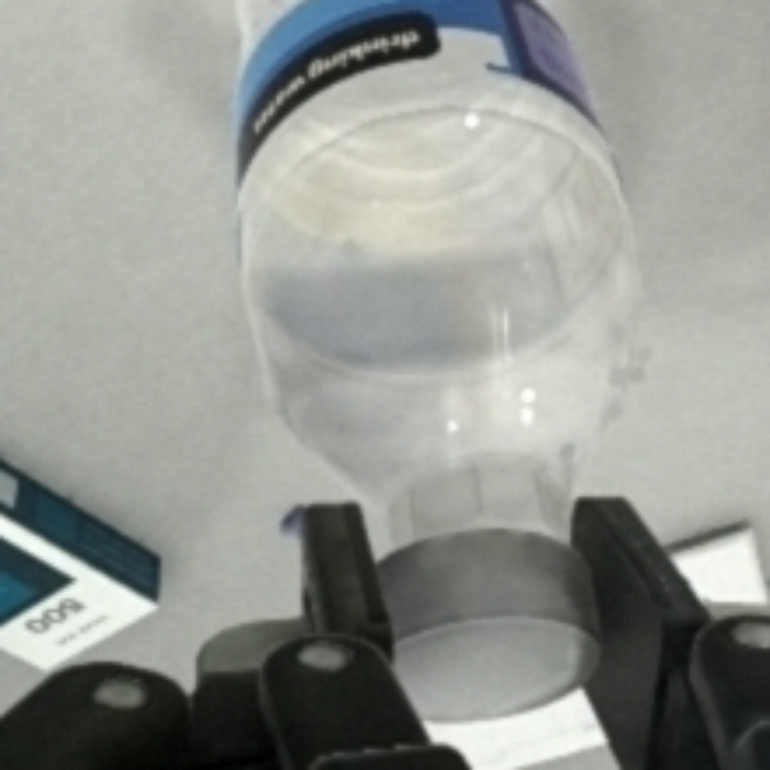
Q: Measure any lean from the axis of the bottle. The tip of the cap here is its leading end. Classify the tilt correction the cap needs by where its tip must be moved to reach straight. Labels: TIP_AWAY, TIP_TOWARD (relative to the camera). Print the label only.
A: TIP_AWAY
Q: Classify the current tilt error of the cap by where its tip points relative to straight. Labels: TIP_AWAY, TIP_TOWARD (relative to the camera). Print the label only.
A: TIP_TOWARD
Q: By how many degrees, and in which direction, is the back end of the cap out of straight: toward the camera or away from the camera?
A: 6°, away from the camera
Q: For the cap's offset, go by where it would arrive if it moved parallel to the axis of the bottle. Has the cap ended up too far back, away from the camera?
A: No
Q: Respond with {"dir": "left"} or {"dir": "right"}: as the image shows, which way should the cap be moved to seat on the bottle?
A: {"dir": "right"}
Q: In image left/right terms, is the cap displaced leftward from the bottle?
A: Yes
